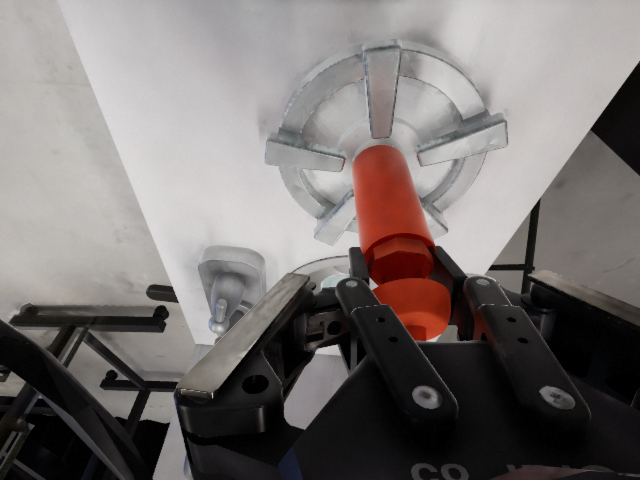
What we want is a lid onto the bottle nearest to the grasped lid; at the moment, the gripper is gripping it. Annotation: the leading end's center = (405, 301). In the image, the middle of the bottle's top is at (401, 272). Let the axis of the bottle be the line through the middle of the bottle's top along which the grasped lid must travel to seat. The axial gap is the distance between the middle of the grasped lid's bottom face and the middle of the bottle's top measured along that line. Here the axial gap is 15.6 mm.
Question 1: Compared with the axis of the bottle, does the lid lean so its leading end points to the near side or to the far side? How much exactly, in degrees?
Near side, 4°
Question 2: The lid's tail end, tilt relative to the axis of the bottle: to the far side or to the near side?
Far side
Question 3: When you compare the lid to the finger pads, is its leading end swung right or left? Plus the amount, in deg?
Right, 1°
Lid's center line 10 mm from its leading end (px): (409, 323)
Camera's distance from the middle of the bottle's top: 15.6 cm
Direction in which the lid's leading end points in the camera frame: [0.02, -0.77, 0.64]
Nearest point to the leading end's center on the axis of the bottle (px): (405, 301)
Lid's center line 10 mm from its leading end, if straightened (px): (408, 322)
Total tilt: 4°
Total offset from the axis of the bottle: 0 mm
